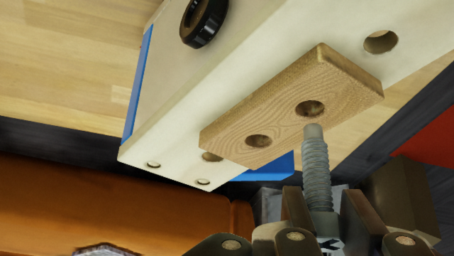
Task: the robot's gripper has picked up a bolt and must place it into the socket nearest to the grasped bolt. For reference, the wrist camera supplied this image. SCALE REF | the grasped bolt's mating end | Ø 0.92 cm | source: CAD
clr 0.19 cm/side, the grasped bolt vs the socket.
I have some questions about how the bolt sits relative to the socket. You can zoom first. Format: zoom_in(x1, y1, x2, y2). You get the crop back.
zoom_in(230, 70, 390, 230)
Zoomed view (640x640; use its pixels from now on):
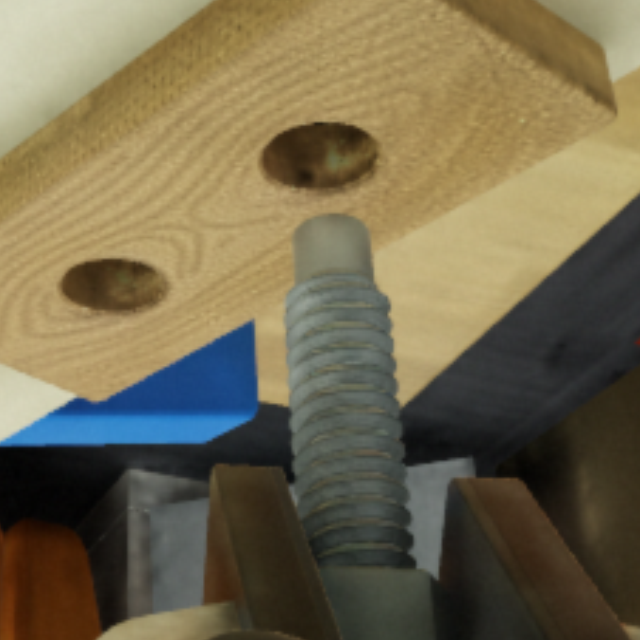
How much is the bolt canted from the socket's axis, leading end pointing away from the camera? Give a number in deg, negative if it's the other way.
0
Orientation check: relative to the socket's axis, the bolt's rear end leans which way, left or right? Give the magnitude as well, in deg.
0°
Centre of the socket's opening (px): [320, 159]
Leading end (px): [330, 232]
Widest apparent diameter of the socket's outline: 117 px
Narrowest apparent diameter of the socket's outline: 67 px
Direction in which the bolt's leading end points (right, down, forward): [0.04, -0.83, 0.55]
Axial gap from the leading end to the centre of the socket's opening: 11.2 mm
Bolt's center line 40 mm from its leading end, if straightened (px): [360, 577]
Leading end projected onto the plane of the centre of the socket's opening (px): [323, 149]
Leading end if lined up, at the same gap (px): [327, 241]
